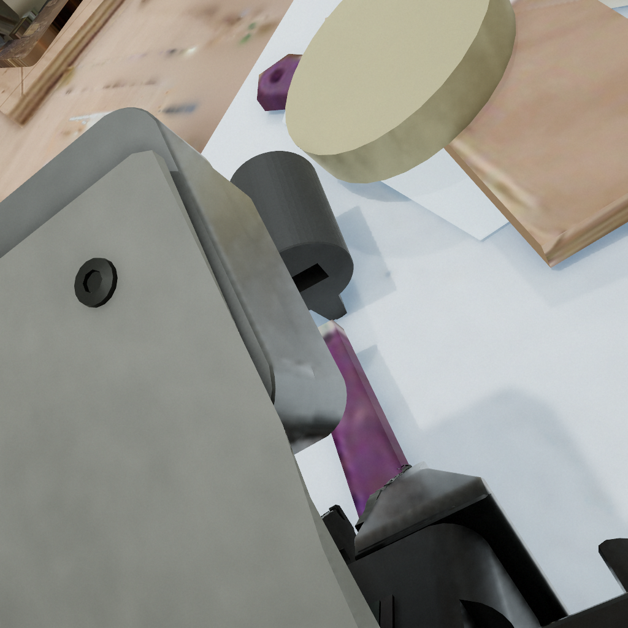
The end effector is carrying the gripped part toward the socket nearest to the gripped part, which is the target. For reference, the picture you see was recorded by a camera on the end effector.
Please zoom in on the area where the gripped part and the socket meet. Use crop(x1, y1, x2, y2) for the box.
crop(170, 200, 440, 470)
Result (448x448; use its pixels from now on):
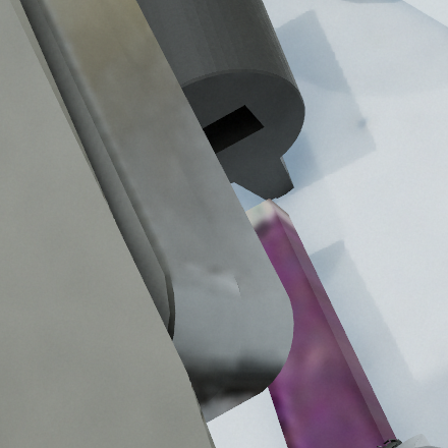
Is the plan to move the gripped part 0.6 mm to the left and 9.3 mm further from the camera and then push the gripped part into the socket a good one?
Not yet. That move goes the wrong way. Swing the gripped part's rear end 3 degrees to the left, pivoting on its leading end. Turn it 3 degrees clockwise, as seen from its rear end. Shift the gripped part 0.6 mm to the left and 9.3 mm nearer to the camera. Then guide it straight in.
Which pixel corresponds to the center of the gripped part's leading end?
(251, 219)
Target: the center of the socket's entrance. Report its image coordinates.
(221, 134)
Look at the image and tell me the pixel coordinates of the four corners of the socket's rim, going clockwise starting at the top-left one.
(177, 142), (244, 104), (264, 127), (199, 162)
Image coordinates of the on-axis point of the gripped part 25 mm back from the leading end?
(290, 316)
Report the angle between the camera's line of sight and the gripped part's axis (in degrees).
57
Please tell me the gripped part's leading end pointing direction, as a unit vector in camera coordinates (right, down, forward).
[-0.30, -0.76, 0.57]
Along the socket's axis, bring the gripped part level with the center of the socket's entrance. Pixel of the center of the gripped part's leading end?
(231, 157)
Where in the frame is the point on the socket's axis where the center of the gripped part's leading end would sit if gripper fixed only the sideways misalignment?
(241, 197)
